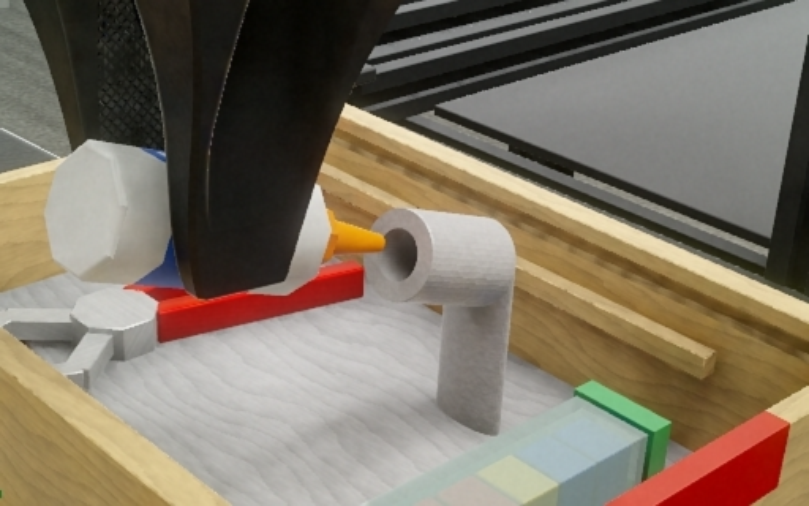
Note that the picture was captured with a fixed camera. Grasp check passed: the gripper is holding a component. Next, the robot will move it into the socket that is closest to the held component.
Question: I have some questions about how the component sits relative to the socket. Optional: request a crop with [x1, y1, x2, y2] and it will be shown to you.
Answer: [260, 130, 470, 340]
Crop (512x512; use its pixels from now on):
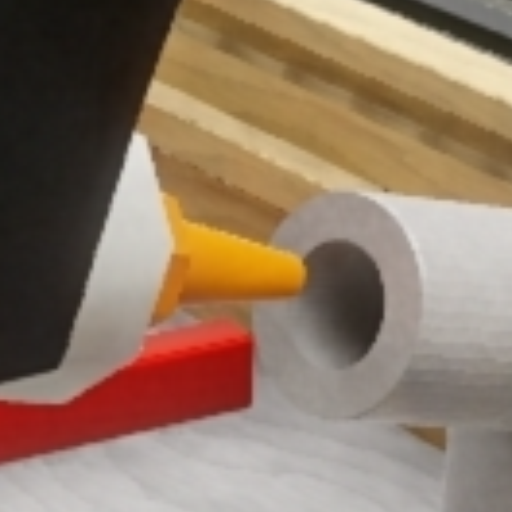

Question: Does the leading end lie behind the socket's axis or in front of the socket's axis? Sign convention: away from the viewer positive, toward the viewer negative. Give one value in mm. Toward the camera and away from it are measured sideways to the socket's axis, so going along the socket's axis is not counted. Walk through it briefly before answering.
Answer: Leading end at [290, 276], socket at [335, 305]
Gap along the axis ≈ 3.4 mm
Pushed straight in, it lands at [316, 279]
Its miss has a component of 21.0 px away from the viewer
Scale that way ≈ 8.12 px/mm
Offset = 21.0 / 8.12 = 2.6 mm
Answer: +2.6
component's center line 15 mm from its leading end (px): [170, 263]
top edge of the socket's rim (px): [341, 239]
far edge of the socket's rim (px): [287, 300]
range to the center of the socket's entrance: 31.4 cm
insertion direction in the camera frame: [0.67, 0.06, 0.74]
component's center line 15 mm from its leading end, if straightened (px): [172, 266]
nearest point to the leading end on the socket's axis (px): [309, 302]
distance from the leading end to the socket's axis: 3.4 mm
